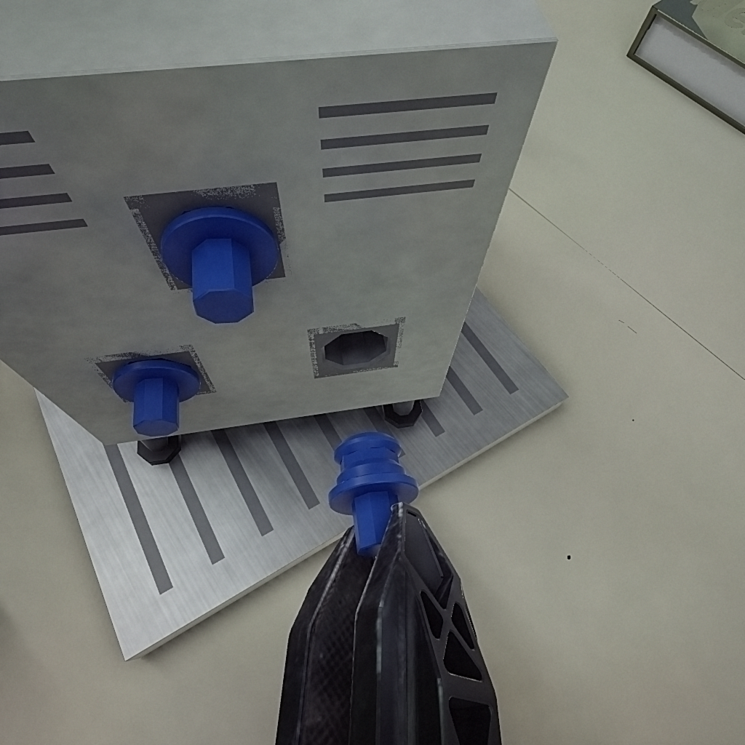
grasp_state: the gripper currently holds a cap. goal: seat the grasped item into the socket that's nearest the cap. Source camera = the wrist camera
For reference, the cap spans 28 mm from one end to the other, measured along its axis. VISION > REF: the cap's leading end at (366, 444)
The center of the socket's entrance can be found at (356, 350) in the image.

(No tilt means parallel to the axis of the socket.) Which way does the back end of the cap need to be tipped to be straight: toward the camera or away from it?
The back end needs to be tipped away from the camera.

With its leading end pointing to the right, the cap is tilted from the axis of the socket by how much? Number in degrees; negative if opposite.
2

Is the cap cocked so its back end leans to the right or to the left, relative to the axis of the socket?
Left

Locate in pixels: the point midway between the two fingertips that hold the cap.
(381, 517)

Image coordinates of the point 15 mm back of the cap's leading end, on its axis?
(374, 498)

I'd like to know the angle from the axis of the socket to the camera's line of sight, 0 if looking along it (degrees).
60

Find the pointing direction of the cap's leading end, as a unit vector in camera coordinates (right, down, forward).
[-0.14, -0.82, 0.55]

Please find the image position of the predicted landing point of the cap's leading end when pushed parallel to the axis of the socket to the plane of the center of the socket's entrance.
(349, 350)

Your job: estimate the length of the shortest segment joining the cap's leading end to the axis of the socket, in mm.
2
